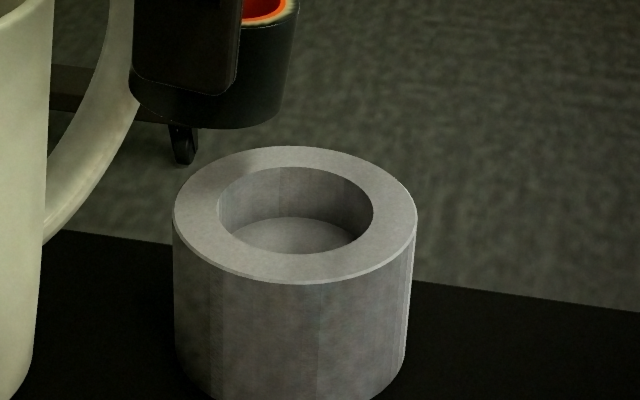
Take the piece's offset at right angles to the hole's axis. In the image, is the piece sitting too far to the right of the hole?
No
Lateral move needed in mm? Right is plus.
21.3 mm
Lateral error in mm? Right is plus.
-21.3 mm
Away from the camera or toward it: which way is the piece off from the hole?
away
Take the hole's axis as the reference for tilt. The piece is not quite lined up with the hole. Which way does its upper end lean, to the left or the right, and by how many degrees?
To the right, 8°
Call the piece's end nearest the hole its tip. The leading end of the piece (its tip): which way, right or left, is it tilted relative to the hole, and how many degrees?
Left, 8°
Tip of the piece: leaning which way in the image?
Left
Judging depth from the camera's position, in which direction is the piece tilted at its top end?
Away from the camera's position
